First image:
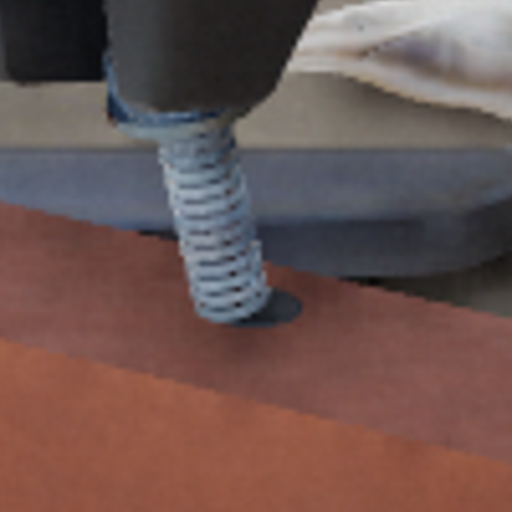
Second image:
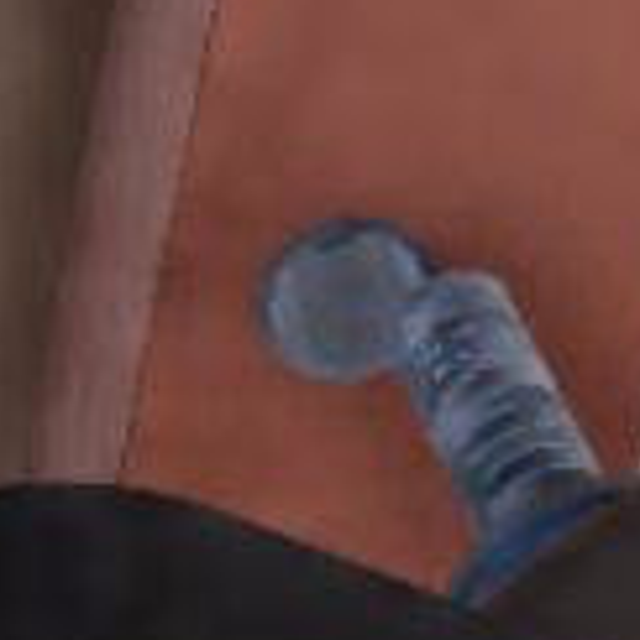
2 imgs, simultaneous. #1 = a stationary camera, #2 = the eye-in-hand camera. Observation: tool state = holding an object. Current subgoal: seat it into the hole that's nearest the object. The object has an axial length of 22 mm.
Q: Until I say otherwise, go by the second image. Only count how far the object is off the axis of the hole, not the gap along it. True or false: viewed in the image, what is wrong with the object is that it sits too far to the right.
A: True

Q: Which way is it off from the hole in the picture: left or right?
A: Right

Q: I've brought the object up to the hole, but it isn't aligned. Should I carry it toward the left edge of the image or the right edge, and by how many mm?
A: The left edge, 3.8 mm

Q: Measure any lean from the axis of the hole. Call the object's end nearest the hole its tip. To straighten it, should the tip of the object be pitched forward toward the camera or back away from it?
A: The tip should be pitched back away from the camera.

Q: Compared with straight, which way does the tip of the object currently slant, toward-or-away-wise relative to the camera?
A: Toward the camera

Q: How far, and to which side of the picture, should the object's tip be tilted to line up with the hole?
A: 5° to the right

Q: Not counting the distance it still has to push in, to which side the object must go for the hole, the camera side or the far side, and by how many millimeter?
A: To the camera side, 1.5 mm.

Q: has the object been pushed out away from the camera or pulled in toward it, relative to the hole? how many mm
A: pushed out away from the camera, 1.5 mm

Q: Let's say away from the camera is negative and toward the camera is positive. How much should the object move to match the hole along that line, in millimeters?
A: +1.5 mm
